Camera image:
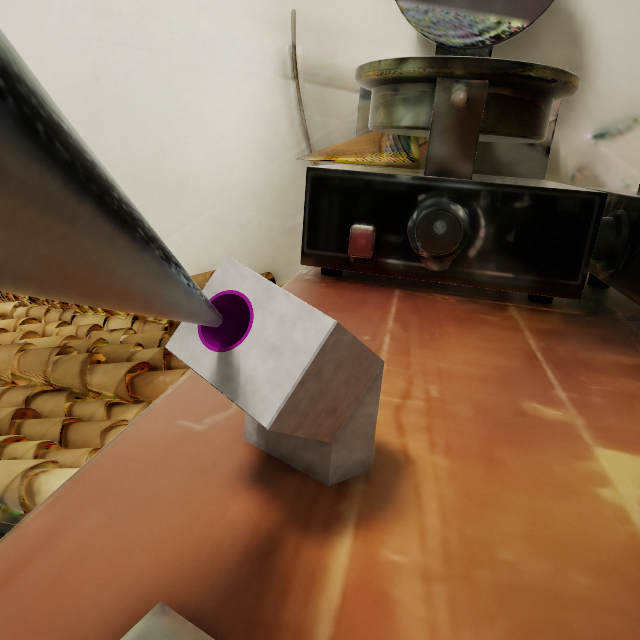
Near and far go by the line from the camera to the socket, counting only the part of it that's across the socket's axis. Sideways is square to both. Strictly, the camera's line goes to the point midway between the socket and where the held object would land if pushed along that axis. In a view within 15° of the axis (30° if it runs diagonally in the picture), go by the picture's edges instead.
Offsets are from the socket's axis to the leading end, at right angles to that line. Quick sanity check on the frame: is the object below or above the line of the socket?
Below
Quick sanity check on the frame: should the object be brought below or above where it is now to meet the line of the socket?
Above
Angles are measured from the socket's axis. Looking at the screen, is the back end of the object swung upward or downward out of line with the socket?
upward
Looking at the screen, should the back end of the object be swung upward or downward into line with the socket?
downward
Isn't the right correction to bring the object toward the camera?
No
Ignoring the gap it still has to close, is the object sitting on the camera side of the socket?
Yes
